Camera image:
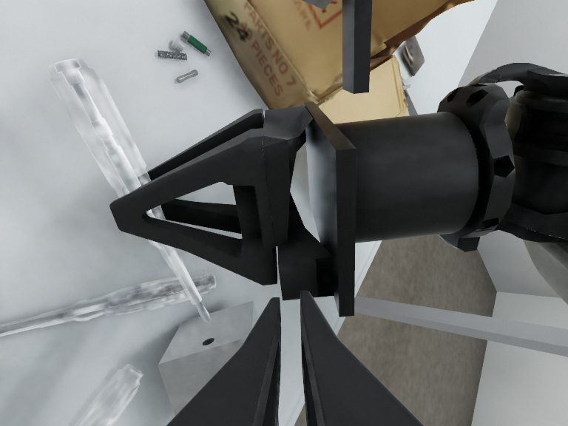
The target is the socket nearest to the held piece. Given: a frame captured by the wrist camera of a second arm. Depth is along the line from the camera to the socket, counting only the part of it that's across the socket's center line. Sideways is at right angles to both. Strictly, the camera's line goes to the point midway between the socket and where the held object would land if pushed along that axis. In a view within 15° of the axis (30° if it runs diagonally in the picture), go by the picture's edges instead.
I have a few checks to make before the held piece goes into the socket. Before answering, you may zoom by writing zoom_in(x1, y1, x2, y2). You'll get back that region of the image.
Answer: zoom_in(160, 260, 260, 360)
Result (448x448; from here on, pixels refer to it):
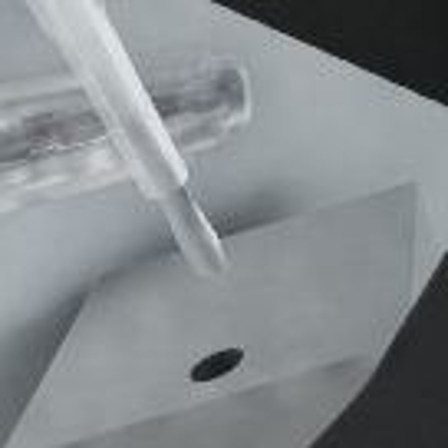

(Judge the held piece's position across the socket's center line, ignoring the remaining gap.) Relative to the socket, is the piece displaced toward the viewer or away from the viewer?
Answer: Away from the viewer

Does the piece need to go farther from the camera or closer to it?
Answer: Closer to the camera, by 6 mm.

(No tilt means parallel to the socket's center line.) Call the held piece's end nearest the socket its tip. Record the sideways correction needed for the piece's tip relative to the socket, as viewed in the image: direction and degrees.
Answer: Left, 8°

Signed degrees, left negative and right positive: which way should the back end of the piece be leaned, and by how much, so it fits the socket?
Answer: +8°

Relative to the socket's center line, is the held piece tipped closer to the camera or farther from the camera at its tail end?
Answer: Closer

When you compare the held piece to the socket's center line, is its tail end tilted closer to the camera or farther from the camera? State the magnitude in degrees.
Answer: Closer, 18 deg

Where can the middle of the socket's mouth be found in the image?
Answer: (216, 365)

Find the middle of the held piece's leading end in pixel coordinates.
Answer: (214, 271)

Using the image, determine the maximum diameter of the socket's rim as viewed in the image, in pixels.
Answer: 59 px

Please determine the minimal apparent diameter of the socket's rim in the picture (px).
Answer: 24 px

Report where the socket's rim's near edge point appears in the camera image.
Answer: (220, 377)

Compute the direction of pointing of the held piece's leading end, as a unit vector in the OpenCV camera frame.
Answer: [0.27, 0.85, 0.45]

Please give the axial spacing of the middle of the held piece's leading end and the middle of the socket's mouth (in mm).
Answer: 10 mm

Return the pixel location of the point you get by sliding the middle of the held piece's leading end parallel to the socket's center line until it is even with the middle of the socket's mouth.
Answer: (235, 337)
